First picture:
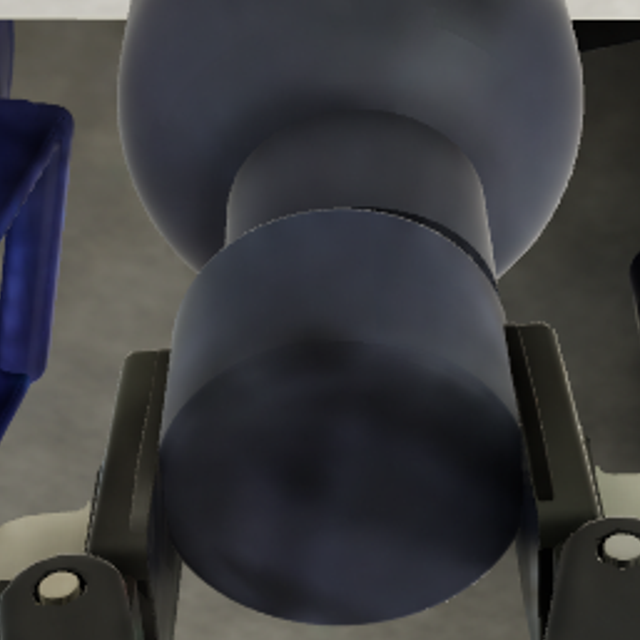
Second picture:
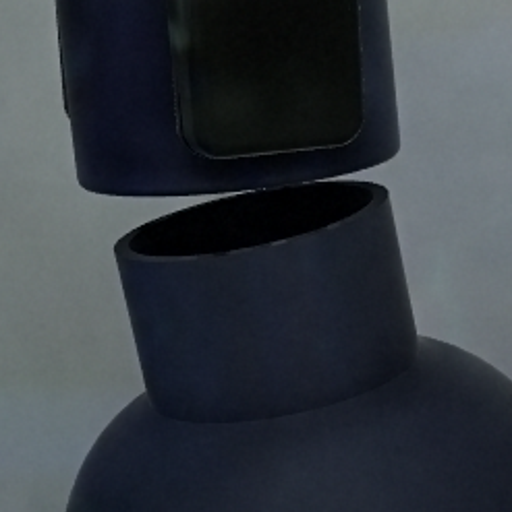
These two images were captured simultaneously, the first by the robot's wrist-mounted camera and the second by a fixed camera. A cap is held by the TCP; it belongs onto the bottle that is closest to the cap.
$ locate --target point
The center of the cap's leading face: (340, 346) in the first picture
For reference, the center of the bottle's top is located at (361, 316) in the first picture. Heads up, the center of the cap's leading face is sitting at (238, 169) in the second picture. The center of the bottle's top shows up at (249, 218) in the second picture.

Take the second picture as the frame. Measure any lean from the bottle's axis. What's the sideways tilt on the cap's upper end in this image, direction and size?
Right, 5.8°

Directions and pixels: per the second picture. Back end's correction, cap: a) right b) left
b

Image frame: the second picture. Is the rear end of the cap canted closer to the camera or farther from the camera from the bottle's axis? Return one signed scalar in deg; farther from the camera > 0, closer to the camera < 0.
2.3

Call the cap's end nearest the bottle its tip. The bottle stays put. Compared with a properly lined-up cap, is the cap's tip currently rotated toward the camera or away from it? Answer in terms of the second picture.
The tip is rotated 2.3° toward the camera.

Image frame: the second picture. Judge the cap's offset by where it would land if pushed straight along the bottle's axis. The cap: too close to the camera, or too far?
Too far

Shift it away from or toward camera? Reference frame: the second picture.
Toward
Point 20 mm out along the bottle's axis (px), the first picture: (366, 430)
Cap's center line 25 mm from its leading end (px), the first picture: (343, 482)
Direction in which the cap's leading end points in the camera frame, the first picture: [-0.04, -0.50, 0.86]
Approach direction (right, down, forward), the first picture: [-0.04, -0.60, 0.80]
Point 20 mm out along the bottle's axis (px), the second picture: (218, 69)
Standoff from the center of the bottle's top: 6.2 mm
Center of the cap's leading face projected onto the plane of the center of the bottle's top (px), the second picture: (248, 214)
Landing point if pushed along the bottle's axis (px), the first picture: (339, 312)

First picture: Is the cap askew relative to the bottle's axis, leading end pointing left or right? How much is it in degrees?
Right, 0.3 deg
